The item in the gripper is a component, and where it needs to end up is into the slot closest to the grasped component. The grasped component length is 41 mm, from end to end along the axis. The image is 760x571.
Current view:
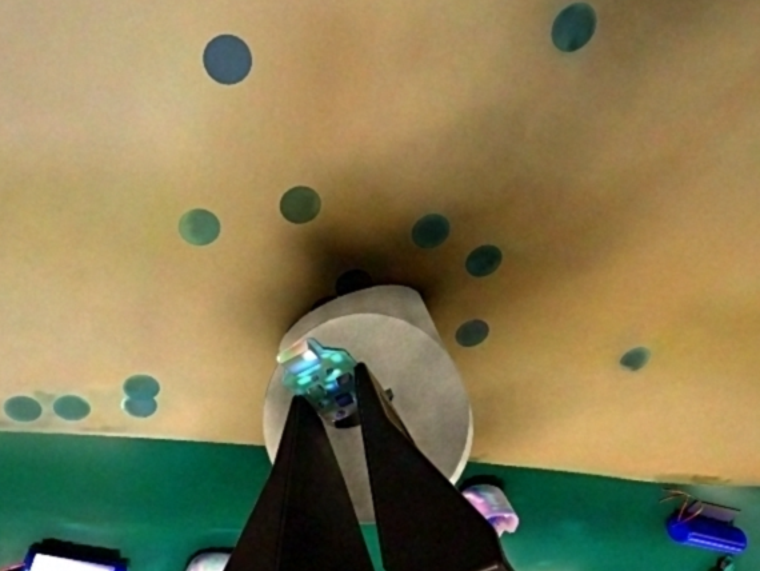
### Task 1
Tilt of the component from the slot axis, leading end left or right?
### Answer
right

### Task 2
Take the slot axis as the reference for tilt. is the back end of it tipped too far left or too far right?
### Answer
left

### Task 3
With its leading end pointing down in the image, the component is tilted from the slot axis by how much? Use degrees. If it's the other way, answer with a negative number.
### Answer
18

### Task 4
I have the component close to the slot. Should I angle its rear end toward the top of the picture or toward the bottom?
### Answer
Bottom

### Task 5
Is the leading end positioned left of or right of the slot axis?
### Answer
right

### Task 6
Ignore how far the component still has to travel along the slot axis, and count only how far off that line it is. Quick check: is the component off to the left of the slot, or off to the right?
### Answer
It's off to the right.
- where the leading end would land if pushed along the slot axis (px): [370, 418]
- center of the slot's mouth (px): [360, 412]
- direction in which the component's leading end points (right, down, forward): [0.49, 0.54, 0.69]

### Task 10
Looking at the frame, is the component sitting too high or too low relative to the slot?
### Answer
Too low

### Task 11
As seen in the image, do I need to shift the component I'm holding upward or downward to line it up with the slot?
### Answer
upward

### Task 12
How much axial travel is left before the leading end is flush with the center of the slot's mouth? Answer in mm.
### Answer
Hard to tell when looking along the axis: about 4 to 27 mm. A side view would settle it.
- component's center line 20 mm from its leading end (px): [328, 381]
